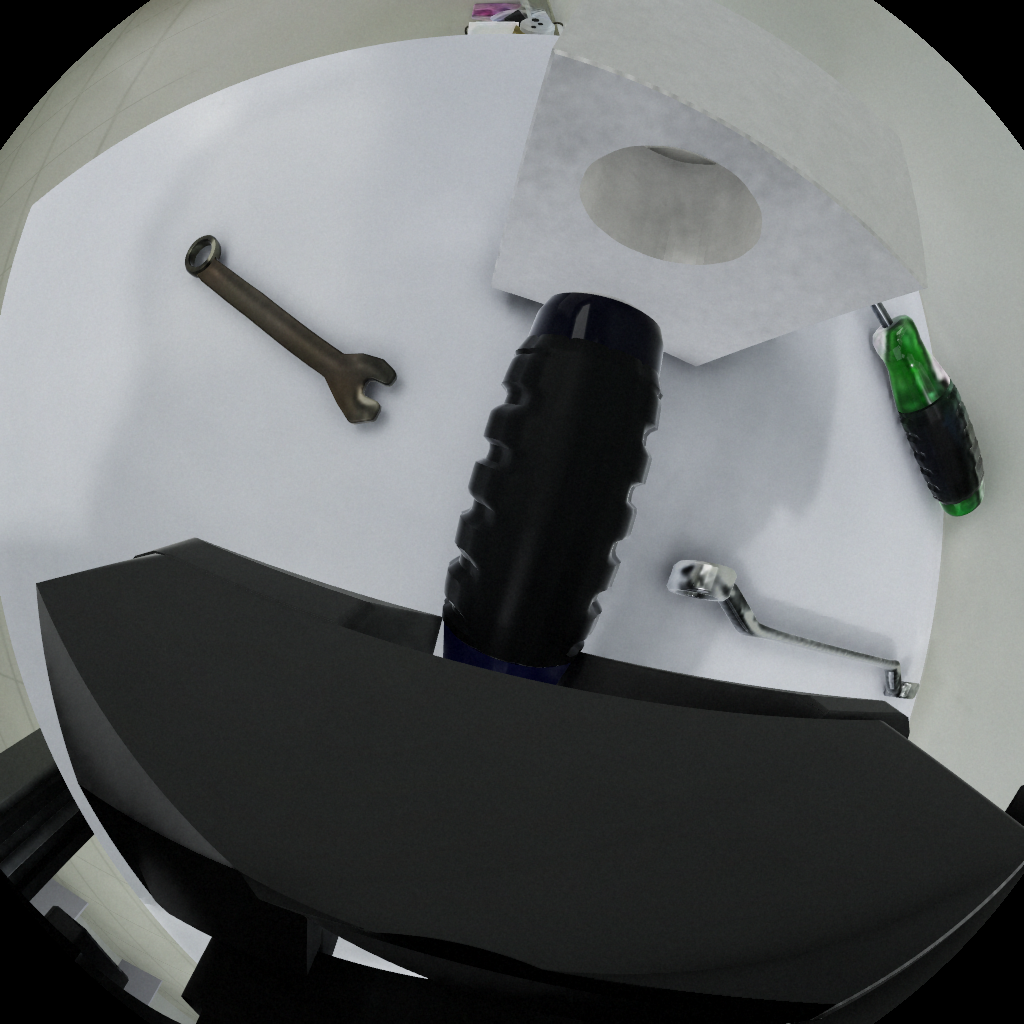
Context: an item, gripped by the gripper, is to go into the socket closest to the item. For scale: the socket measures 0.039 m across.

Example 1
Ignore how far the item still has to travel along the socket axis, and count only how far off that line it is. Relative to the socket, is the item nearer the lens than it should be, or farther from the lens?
Farther
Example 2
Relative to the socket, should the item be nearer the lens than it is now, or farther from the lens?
Nearer
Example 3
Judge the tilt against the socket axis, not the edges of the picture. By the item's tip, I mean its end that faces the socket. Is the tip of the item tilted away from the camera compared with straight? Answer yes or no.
no
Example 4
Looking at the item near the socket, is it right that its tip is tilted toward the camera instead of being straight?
Yes
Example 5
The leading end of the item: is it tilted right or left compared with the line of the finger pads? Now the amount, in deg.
0°
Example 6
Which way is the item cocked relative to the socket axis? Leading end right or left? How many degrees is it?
0°
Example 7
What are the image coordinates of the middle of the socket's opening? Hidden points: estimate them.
[670, 212]
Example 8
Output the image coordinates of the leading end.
[607, 307]
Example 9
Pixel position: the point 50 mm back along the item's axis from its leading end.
[542, 530]
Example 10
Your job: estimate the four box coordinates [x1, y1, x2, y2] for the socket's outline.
[579, 145, 761, 264]
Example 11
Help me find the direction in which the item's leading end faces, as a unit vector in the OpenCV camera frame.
[0.28, -0.95, -0.15]
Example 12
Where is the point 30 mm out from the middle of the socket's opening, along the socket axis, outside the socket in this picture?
[643, 331]
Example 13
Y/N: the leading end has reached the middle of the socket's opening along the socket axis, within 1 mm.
No
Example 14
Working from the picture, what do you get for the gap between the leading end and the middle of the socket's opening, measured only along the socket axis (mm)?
22.0 mm
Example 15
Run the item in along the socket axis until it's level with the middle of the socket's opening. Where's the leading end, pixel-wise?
[627, 229]
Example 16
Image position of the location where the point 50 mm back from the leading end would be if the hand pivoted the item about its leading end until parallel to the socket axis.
[541, 533]
